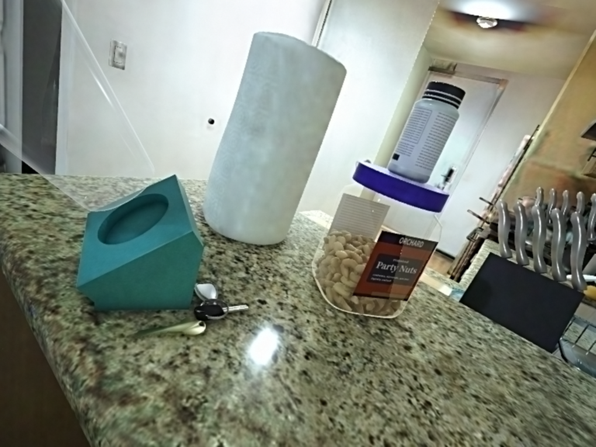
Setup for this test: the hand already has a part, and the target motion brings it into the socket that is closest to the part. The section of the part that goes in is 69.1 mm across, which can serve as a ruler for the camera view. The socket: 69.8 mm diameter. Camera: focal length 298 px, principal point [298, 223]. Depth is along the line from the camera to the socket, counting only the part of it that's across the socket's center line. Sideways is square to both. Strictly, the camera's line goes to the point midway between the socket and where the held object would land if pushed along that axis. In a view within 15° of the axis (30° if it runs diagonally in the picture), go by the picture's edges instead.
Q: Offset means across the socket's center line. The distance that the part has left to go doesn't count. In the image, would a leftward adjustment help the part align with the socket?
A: Yes
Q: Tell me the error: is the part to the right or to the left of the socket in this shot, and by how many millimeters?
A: To the right, 8.0 millimeters
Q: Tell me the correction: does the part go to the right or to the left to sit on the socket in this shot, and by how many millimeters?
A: To the left, 8.0 millimeters
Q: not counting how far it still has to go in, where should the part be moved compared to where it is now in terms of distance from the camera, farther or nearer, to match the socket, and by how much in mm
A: nearer, 4.1 mm
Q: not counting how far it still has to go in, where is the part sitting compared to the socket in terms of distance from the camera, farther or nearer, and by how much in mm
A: farther, 4.1 mm
